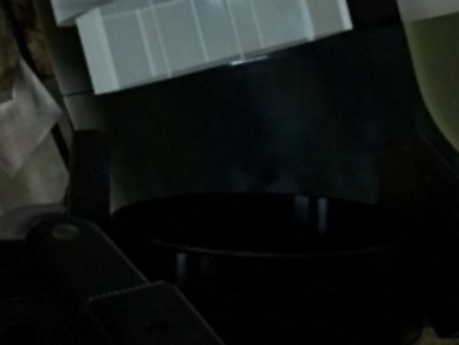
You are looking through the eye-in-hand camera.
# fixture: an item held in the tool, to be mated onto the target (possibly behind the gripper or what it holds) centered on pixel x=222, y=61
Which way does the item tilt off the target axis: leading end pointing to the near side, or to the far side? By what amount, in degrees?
0°
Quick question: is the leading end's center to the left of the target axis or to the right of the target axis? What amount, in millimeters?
left, 0.6 mm
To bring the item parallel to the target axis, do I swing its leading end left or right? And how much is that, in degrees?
left, 14°
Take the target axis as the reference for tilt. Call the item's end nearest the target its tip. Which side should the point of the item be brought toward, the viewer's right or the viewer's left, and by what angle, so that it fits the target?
The viewer's left, 14°
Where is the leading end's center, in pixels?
[260, 218]
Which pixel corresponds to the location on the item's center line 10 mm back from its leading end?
[259, 273]
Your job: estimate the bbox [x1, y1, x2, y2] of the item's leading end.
[106, 191, 424, 257]
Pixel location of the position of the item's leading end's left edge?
[107, 215]
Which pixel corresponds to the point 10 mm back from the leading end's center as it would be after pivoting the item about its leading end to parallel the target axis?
[273, 272]
